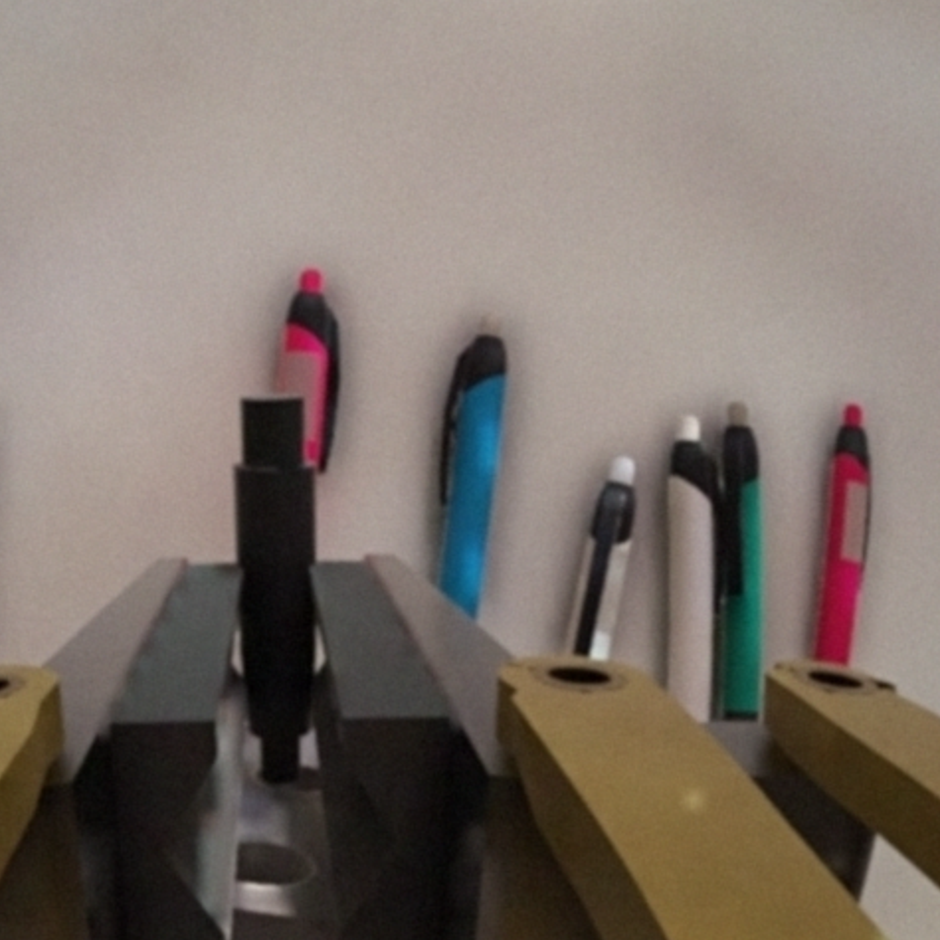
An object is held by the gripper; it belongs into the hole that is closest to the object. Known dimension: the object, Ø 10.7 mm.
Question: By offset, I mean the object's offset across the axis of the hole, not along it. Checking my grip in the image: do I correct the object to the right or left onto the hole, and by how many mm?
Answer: Right, 2.3 mm
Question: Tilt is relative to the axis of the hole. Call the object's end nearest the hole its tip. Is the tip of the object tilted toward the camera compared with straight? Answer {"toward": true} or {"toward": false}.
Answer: {"toward": false}
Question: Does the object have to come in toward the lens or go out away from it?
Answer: out
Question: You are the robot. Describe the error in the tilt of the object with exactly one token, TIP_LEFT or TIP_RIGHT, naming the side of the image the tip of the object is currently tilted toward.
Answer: TIP_RIGHT
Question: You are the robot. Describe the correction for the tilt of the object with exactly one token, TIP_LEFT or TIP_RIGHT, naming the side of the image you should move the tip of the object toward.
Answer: TIP_LEFT
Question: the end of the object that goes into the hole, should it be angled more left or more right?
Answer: left
